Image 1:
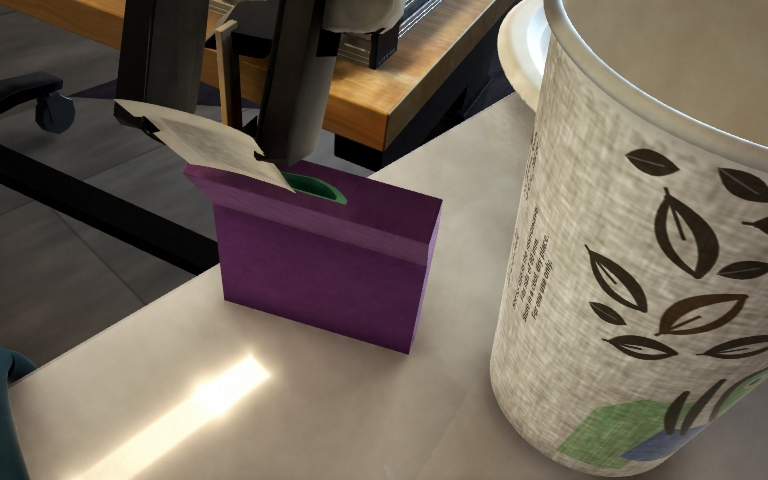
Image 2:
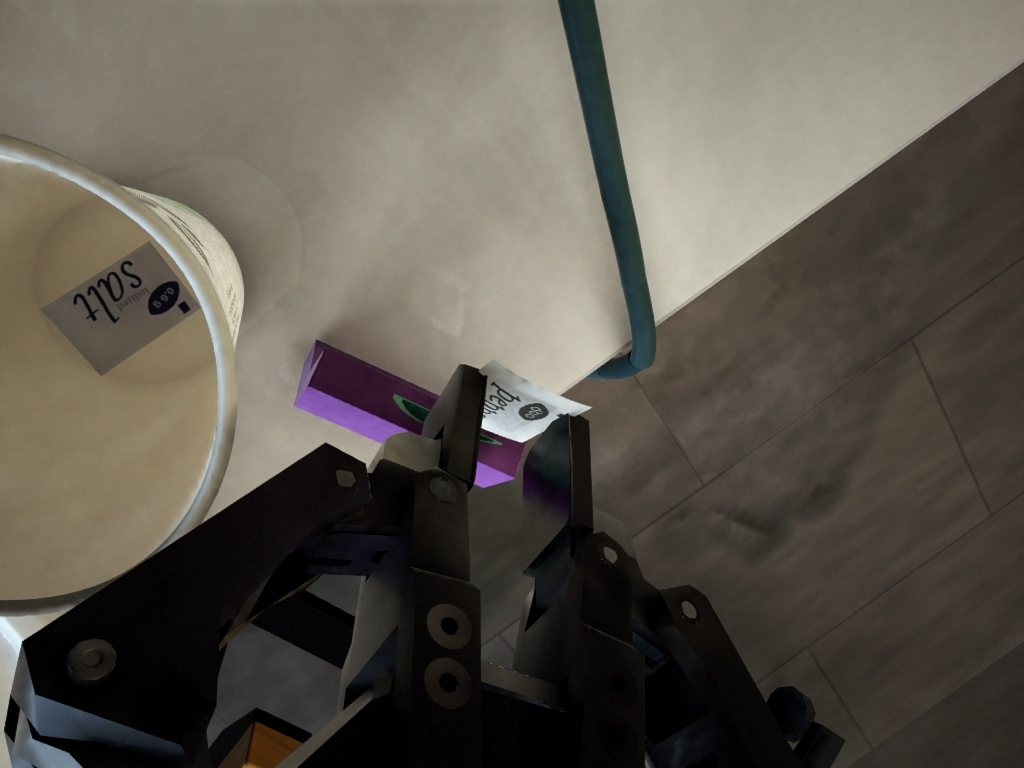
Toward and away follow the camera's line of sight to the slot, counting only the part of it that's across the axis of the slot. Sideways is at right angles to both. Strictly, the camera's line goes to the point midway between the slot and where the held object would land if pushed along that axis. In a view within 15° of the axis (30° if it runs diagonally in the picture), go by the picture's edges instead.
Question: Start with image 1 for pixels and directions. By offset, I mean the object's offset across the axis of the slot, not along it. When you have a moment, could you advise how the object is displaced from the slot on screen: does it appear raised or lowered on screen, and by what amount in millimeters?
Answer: Lowered, 0.7 mm
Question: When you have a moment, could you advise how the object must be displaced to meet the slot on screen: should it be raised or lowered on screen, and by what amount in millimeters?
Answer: Raised, 0.7 mm
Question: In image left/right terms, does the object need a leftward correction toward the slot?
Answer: No
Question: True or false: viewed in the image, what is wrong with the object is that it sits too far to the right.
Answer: False
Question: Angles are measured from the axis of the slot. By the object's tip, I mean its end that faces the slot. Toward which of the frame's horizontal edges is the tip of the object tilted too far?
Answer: Toward the top edge
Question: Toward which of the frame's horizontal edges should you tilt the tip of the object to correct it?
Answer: Toward the bottom edge
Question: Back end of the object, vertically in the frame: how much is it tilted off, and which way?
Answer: 3°, down
